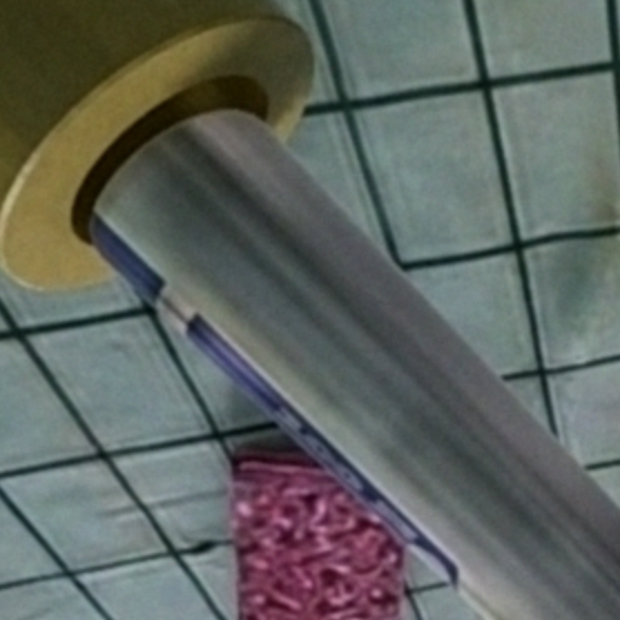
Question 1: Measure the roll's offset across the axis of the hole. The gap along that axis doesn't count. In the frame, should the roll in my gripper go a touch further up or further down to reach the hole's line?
up
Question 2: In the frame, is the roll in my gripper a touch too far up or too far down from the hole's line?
down
